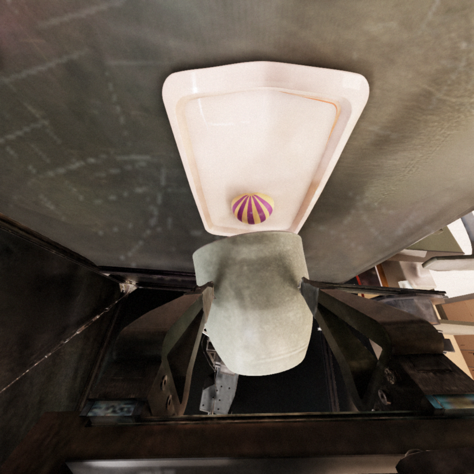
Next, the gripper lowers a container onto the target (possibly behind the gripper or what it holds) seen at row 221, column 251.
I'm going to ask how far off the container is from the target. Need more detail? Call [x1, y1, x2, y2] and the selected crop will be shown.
[150, 180, 340, 370]
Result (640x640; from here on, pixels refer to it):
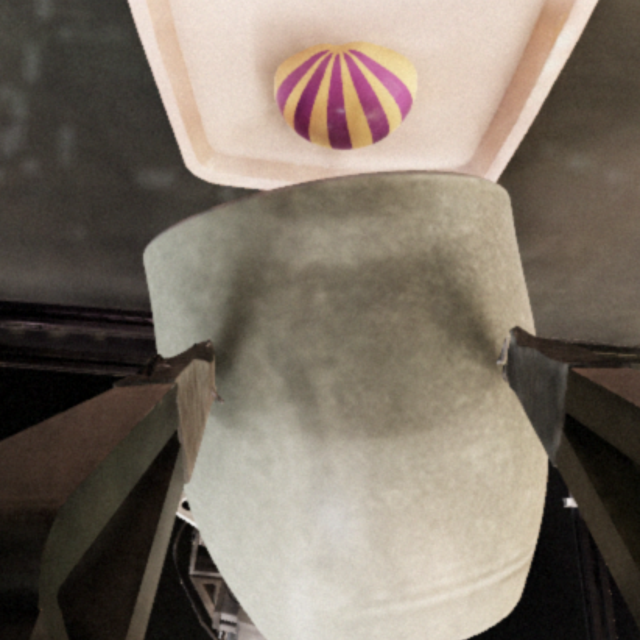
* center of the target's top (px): (342, 139)
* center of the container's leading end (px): (327, 234)
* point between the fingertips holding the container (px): (358, 351)
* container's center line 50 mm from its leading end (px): (352, 383)
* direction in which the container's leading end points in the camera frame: [-0.14, -0.94, 0.32]
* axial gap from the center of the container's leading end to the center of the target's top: 38.7 mm
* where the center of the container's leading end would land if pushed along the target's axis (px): (332, 143)
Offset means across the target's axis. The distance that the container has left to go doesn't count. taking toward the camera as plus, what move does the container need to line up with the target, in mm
+2.9 mm
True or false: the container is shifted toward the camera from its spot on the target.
False
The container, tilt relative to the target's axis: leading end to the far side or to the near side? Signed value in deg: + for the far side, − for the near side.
-12
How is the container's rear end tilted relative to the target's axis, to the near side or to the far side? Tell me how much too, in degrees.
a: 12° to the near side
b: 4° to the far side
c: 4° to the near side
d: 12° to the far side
d
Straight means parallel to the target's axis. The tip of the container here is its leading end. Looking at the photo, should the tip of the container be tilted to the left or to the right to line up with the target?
To the right.
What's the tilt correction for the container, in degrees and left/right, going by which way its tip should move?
13° right
